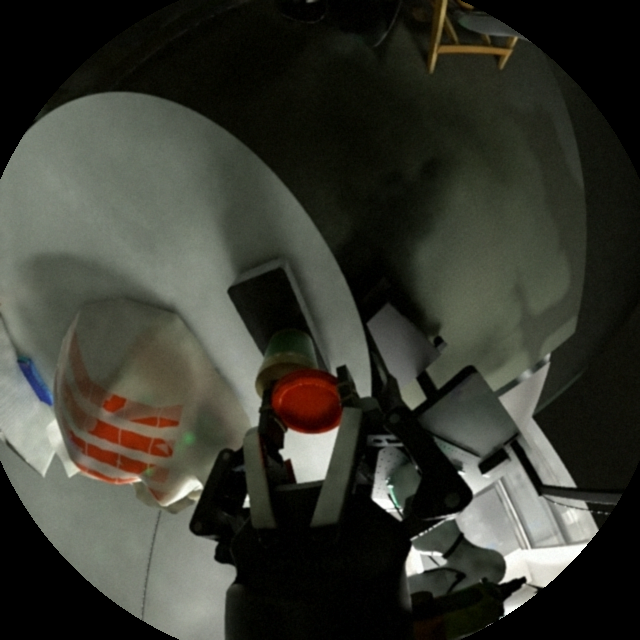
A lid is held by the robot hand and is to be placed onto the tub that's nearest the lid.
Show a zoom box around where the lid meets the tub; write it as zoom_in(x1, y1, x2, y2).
zoom_in(240, 280, 420, 460)
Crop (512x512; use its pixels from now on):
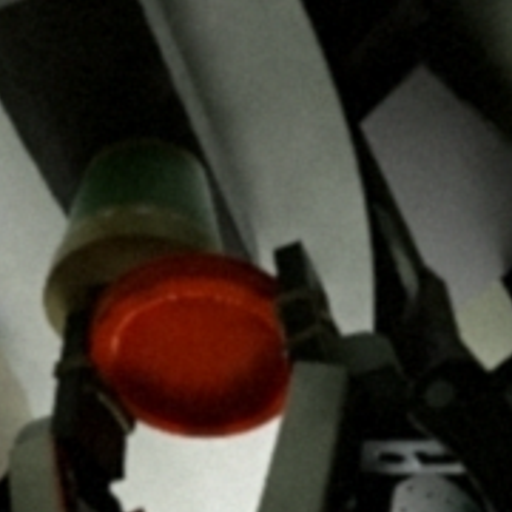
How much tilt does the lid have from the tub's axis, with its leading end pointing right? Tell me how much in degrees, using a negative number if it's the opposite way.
6
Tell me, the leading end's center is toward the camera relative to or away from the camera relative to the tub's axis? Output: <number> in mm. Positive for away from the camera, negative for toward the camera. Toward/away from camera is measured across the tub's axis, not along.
2.4
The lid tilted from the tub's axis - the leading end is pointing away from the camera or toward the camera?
Away
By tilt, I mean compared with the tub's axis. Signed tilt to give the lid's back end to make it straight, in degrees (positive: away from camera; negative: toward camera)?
+9°
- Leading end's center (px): (201, 346)
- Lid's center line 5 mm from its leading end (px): (199, 359)
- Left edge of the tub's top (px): (42, 308)
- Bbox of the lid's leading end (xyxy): [90, 251, 313, 422]
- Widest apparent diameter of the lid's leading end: 224 px
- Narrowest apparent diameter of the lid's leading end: 170 px
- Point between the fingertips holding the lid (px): (197, 297)
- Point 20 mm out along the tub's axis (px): (137, 373)
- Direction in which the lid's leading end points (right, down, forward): [0.03, -0.34, 0.94]
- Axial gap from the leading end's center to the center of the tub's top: 9.8 mm
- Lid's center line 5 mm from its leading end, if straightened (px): (202, 362)
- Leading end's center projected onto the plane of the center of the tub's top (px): (199, 315)
